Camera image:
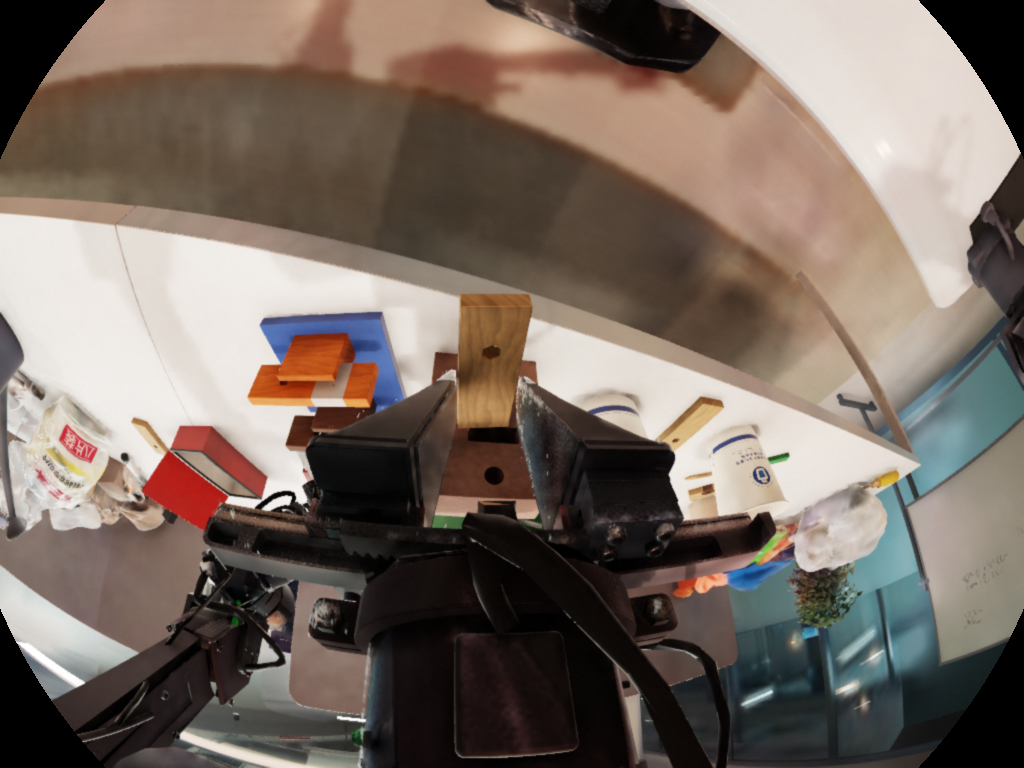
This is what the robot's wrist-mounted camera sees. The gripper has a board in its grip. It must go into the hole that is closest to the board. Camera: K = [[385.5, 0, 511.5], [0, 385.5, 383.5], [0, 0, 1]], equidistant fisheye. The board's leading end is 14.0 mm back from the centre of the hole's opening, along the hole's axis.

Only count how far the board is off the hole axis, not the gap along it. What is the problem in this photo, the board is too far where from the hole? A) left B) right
A

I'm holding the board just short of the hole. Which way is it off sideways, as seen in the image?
Left.

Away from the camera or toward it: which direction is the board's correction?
Away from the camera.

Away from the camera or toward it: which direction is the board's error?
Toward the camera.

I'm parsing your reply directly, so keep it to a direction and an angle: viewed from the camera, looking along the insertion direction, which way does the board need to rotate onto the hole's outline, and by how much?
clockwise 5.2°

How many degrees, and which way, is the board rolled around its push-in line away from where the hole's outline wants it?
5.2° counterclockwise.

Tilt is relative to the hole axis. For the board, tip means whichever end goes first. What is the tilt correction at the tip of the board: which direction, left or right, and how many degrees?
Left, 3.7°

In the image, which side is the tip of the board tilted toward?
Right
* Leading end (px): [482, 421]
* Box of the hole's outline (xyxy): [467, 424, 519, 444]
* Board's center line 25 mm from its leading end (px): [485, 392]
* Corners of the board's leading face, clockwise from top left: [457, 416], [506, 414], [508, 427], [457, 429]
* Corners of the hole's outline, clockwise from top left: [468, 424], [518, 428], [519, 444], [467, 440]
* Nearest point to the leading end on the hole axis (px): [497, 420]
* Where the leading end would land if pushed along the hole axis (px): [479, 435]
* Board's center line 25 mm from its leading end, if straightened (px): [489, 392]
